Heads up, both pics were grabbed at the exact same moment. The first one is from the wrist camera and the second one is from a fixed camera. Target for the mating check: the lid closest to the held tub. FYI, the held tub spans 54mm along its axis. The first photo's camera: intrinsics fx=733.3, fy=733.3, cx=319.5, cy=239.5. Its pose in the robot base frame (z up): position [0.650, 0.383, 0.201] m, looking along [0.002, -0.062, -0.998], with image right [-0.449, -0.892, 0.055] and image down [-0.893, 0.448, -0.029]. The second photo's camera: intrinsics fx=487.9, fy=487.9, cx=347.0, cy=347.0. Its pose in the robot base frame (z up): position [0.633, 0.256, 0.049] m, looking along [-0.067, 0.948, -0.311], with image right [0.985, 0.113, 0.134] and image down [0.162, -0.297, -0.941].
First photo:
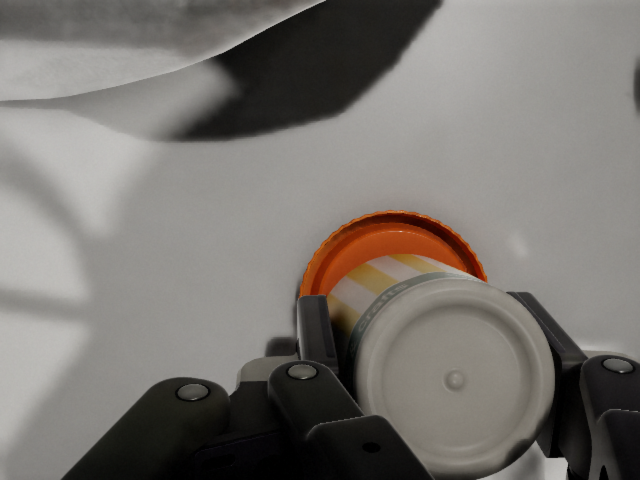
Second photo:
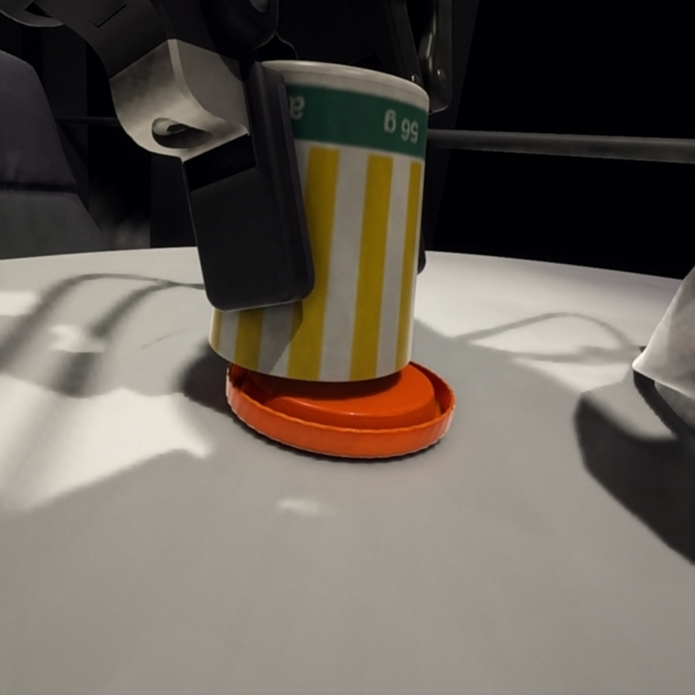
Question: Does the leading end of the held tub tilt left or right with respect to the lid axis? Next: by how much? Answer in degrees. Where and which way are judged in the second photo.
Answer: 1 deg right
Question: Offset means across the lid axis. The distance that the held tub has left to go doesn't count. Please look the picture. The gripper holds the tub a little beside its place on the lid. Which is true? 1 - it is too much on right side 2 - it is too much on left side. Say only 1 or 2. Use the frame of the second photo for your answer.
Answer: 2
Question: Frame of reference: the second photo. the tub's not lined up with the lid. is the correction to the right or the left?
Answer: to the right
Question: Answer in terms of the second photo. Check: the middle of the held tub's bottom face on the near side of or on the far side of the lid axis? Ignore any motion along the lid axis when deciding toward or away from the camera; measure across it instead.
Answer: far side
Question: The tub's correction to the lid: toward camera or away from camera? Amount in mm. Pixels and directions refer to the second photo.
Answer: Toward camera, 4.1 mm.
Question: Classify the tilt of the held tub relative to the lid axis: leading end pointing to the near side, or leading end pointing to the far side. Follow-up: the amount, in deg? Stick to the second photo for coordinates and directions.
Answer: 0 deg
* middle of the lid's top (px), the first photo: (396, 307)
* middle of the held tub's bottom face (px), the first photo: (403, 343)
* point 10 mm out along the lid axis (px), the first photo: (402, 310)
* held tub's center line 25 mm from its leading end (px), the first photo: (424, 358)
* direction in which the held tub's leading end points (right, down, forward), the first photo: [-0.07, 0.01, 1.00]
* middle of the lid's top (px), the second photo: (343, 371)
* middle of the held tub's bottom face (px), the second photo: (311, 342)
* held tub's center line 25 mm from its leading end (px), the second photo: (322, 233)
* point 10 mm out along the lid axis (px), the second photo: (349, 330)
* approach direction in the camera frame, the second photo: [-0.13, 0.94, 0.31]
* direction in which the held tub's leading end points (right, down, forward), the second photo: [-0.11, 0.94, 0.32]
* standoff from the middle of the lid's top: 4.7 mm
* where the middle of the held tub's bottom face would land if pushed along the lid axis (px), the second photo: (309, 361)
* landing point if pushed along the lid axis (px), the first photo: (400, 341)
